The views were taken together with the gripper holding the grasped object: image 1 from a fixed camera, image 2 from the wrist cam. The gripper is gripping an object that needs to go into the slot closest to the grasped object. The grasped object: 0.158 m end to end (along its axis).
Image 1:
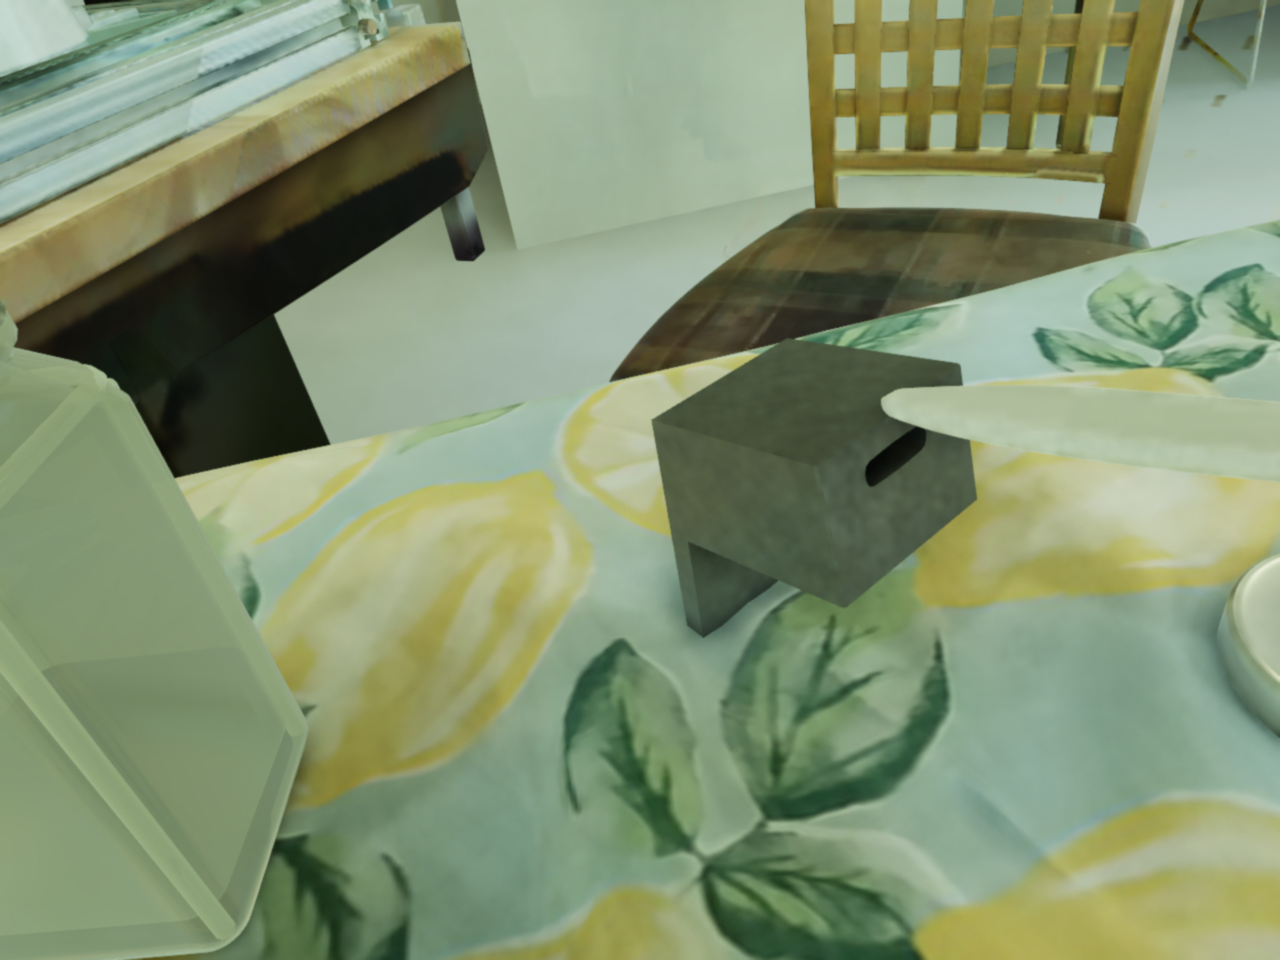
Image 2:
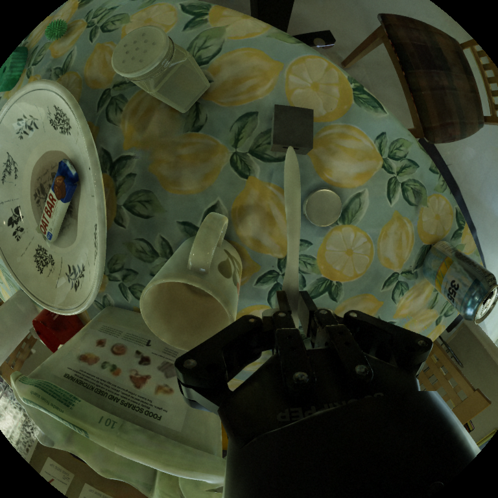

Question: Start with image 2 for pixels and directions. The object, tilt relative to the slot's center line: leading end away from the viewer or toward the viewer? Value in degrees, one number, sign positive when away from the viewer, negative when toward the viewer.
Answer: 0
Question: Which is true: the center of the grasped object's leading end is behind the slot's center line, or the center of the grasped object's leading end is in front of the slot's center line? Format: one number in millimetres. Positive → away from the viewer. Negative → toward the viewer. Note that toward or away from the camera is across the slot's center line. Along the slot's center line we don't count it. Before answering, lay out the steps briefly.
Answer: Image 2: leading end at (290, 146), slot at (290, 148)
Image 1: leading end at (883, 401), slot at (896, 455)
Let g be the gap along the axis, d the offset away from image 2's camera, and s the offset to the right in image 2
s ≈ -0.4 mm
In image 2 it looks -1.6 mm out along the axis: 0.96 g + 0.27 d = -1.6
In image 1 it looks -6.5 mm across the axis (down is positive): 0.69 d - 0.72 s = -6.5
Solving: g = 1.1 mm, d = -9.8 mm
Answer: -9.8
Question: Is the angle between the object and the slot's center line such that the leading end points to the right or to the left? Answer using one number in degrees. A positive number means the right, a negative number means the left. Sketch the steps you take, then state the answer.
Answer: Leading end at (290, 146)
50 mm back along its center line: (293, 212)
If it were straight, that would be at (286, 211)
The difference has a component of 6.9 px to the right
At about 1.36 px/mm, that's 6.9 / 1.36 = 5.1 mm
Its back end leans asin(5.1 / 50) = 6° that way, so its leading end points to the left
Answer: -6
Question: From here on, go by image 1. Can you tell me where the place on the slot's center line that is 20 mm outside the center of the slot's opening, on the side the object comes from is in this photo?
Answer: (1029, 488)
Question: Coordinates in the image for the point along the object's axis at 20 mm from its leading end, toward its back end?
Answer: (1030, 417)
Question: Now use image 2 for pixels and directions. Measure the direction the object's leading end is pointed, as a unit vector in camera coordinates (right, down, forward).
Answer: [-0.04, -0.98, -0.19]
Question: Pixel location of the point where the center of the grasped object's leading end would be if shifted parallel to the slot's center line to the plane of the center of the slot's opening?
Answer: (290, 144)
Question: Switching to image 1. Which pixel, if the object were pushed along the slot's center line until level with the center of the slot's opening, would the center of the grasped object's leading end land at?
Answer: (876, 399)
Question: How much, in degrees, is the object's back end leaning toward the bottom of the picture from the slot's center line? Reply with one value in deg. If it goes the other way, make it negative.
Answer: -4
